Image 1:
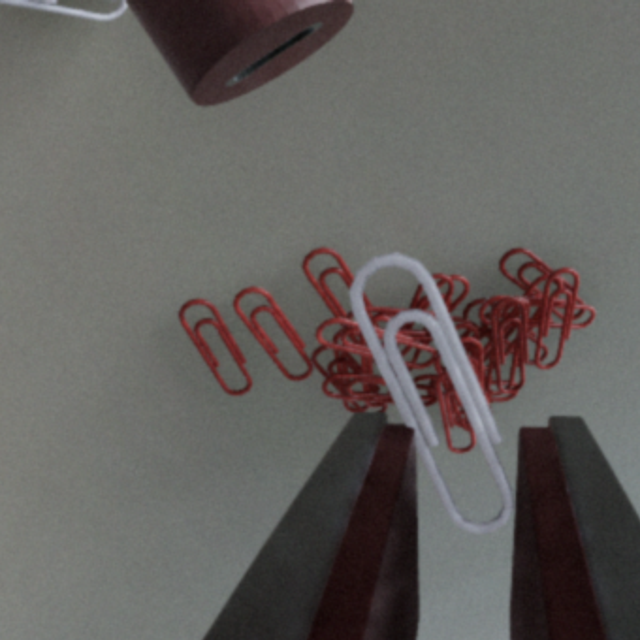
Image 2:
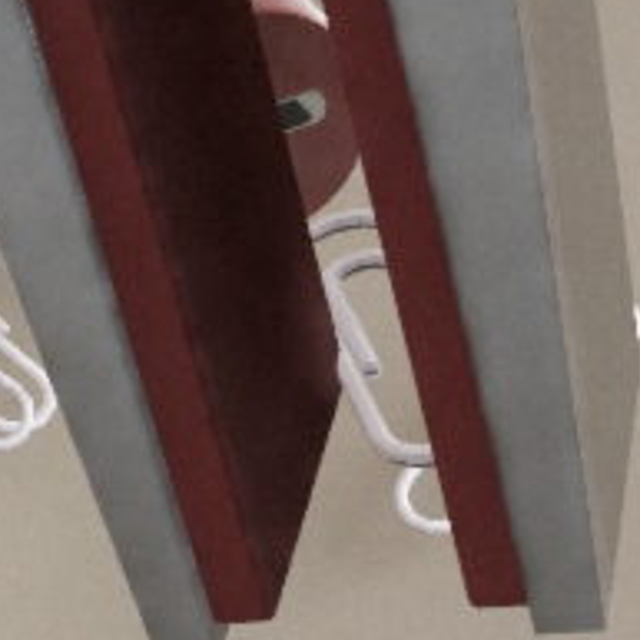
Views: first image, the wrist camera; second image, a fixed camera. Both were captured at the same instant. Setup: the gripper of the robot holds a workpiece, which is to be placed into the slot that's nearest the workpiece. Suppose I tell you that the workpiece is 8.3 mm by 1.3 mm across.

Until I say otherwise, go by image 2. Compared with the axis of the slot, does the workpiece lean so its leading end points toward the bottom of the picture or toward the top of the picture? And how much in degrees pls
Up, 1°

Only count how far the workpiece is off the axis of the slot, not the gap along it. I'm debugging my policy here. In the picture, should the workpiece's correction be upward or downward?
Downward

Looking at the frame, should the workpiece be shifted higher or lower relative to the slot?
Lower

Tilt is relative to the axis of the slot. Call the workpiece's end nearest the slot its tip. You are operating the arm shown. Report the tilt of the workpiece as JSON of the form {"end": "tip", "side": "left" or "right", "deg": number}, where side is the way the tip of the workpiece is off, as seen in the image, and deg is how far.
{"end": "tip", "side": "right", "deg": 7}

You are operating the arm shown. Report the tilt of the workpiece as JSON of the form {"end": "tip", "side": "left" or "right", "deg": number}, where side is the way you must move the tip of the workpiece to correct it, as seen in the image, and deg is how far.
{"end": "tip", "side": "left", "deg": 7}

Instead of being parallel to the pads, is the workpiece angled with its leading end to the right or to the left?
Left

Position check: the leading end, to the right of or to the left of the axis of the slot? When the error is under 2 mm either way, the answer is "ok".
Left

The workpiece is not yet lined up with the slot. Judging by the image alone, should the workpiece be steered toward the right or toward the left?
Toward the right
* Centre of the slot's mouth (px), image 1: (273, 53)
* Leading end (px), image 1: (374, 256)
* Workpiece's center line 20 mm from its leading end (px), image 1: (459, 443)
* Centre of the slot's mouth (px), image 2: (254, 127)
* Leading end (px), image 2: (332, 219)
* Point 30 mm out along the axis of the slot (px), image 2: (413, 303)
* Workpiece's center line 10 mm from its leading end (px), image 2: (370, 289)
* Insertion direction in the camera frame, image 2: [-0.29, -0.40, 0.87]
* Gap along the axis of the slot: 23 mm
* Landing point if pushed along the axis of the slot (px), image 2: (220, 94)
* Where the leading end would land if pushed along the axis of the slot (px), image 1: (247, 59)

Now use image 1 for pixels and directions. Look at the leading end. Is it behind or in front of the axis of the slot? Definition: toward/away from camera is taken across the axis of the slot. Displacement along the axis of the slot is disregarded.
In front

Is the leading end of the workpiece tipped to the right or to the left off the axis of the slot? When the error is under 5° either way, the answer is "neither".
Right
